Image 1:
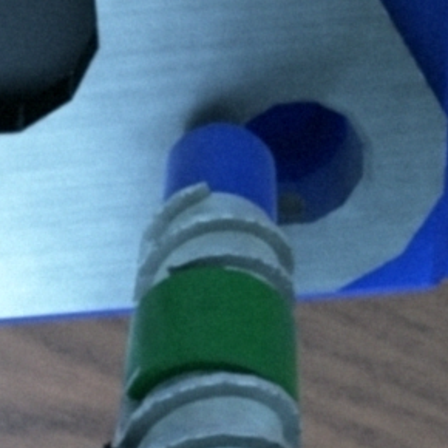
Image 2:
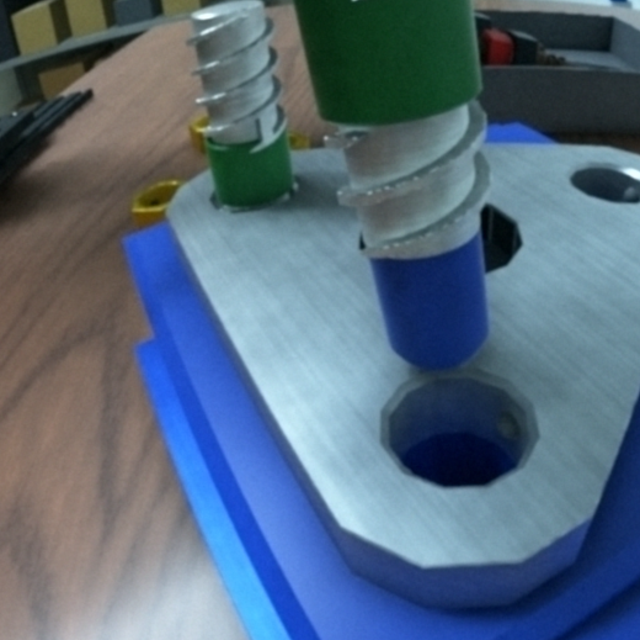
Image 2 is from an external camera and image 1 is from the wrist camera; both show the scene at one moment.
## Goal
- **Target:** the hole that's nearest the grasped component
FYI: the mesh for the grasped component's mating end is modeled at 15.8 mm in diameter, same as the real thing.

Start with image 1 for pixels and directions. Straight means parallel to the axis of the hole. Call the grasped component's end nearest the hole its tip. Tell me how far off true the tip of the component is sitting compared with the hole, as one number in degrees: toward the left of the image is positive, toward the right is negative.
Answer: -8.0°
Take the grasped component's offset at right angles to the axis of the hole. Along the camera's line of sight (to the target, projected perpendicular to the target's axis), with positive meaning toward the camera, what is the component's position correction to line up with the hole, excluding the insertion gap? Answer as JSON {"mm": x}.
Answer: {"mm": -7.0}
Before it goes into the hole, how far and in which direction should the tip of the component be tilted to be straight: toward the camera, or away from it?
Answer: 2.7° away from the camera
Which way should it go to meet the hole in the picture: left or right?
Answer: Right
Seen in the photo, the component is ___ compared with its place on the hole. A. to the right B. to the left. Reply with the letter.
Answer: B
